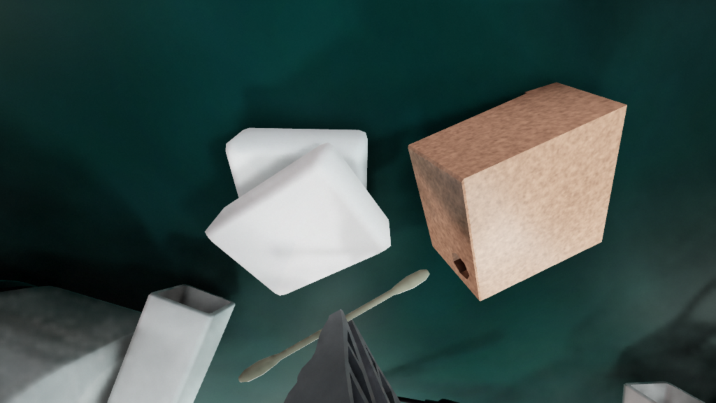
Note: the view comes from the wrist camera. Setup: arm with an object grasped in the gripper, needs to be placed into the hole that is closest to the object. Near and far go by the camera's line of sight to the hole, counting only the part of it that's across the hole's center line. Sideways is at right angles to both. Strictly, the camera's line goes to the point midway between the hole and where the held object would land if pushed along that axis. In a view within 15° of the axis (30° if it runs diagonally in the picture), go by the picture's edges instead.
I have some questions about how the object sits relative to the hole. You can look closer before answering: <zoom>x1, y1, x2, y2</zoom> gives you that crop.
<zoom>350, 210, 510, 370</zoom>
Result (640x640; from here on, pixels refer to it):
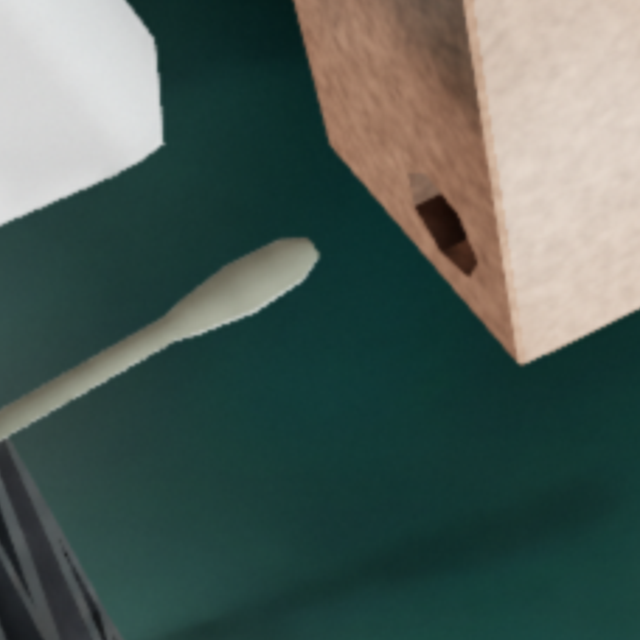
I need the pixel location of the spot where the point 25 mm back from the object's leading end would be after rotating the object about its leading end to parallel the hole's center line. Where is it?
(48, 372)
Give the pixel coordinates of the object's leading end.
(312, 247)
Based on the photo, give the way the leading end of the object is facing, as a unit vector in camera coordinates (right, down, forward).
[0.88, -0.47, 0.08]
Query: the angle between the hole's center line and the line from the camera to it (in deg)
73 deg
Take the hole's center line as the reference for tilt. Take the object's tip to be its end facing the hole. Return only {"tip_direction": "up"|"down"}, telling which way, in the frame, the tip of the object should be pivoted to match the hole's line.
{"tip_direction": "down"}
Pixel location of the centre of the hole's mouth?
(441, 222)
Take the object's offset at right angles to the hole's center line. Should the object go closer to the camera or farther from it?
Farther
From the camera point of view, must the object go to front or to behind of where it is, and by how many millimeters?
To behind, 3 mm
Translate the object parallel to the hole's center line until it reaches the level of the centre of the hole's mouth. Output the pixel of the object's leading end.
(432, 190)
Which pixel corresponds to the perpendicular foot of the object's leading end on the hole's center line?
(322, 278)
